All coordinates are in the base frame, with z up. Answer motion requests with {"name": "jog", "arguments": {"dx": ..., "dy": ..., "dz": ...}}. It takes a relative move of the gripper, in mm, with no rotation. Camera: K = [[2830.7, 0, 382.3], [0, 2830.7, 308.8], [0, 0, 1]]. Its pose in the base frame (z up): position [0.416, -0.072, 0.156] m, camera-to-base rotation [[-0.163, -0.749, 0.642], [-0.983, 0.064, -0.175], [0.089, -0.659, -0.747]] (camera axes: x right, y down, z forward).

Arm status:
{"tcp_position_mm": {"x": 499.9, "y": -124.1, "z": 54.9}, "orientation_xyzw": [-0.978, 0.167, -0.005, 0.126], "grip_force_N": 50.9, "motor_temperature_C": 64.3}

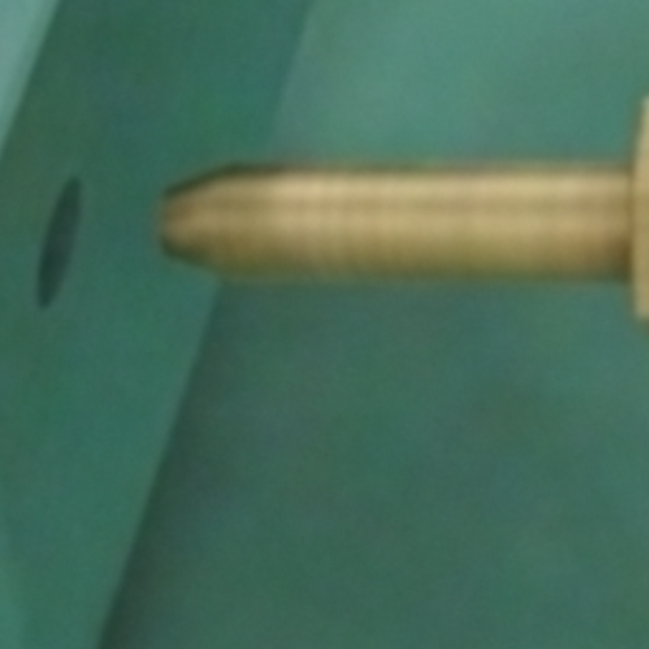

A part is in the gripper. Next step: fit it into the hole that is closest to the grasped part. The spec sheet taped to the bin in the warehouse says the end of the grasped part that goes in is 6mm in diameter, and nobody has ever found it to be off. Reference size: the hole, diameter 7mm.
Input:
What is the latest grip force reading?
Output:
50.9 N
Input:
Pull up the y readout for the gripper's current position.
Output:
-124.1 mm
